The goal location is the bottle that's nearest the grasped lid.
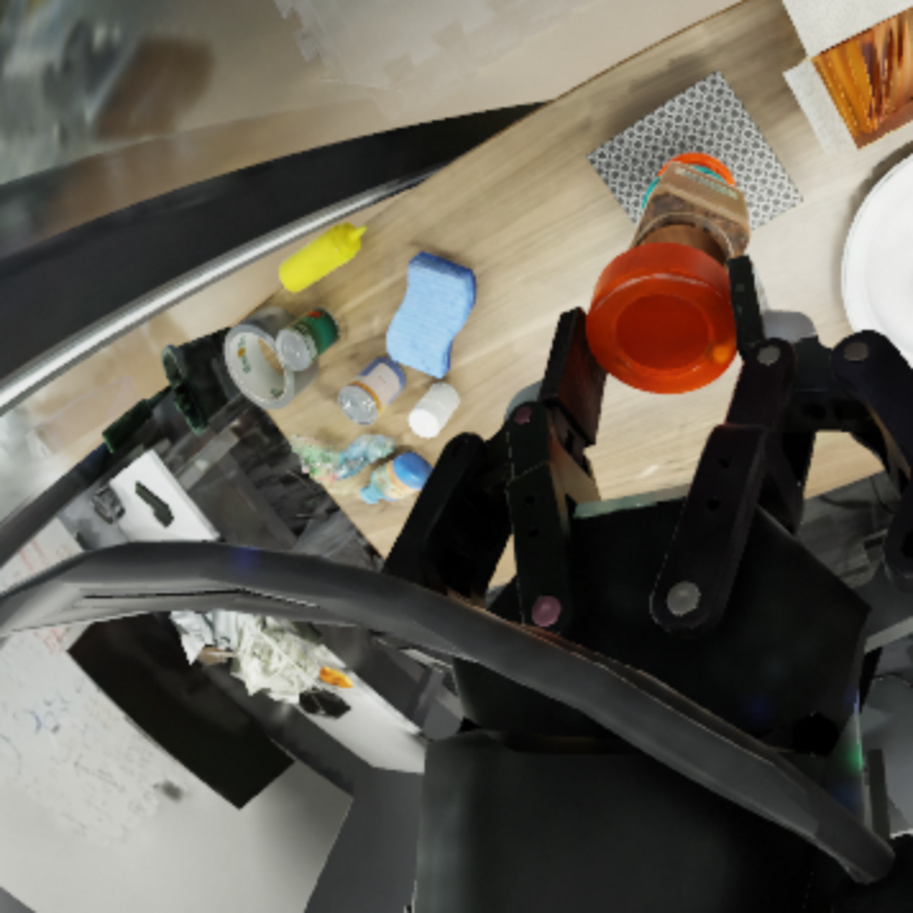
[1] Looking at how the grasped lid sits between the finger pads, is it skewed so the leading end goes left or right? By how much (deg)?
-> 0°
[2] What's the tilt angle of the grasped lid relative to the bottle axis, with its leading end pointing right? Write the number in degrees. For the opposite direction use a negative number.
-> -3
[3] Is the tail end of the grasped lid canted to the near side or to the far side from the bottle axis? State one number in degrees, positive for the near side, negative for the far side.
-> -10
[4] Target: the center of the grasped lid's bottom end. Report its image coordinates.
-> (666, 308)
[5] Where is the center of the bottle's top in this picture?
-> (681, 271)
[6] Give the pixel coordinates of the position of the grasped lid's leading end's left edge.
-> (593, 294)
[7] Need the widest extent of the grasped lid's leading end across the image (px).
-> 148 px
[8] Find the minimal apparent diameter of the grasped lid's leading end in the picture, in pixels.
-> 123 px
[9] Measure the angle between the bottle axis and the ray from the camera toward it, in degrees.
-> 19°
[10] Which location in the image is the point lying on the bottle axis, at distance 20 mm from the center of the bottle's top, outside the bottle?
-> (677, 290)
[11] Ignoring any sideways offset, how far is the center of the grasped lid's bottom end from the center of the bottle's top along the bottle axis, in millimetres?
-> Can't tell exactly from this far: roughly 31 to 53 mm. A closer look would help.
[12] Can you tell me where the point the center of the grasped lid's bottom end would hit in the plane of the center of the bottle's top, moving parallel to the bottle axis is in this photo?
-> (674, 270)
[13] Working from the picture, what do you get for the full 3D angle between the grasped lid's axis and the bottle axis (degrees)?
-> 10°
